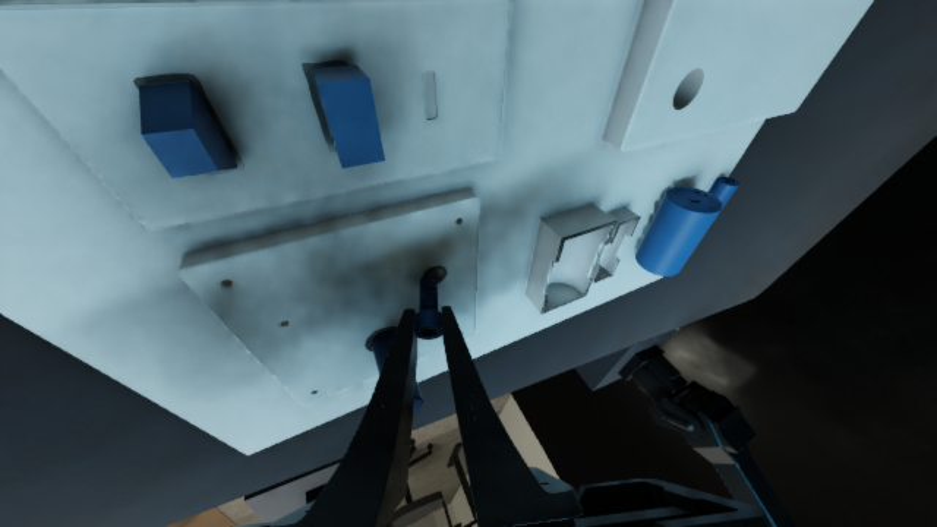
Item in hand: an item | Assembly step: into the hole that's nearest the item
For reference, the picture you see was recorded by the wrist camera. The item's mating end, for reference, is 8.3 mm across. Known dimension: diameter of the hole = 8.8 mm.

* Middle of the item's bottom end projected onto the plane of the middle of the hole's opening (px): (426, 275)
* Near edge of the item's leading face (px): (425, 275)
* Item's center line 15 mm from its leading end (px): (428, 306)
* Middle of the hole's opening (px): (435, 275)
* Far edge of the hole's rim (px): (437, 280)
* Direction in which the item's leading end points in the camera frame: [-0.09, -0.77, 0.63]
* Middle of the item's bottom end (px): (428, 280)
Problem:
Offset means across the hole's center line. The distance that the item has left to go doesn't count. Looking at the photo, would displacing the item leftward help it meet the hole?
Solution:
No
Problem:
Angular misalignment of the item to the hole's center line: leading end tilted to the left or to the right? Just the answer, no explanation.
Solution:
Right
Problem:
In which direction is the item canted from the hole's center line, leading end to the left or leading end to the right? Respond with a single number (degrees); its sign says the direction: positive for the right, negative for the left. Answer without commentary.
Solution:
20.8
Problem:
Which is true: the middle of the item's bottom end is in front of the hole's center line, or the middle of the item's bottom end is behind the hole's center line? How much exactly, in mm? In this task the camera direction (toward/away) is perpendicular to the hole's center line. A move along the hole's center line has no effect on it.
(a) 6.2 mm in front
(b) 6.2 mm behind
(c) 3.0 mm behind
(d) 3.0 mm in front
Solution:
d
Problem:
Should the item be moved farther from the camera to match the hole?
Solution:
Yes
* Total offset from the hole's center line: 4.9 mm
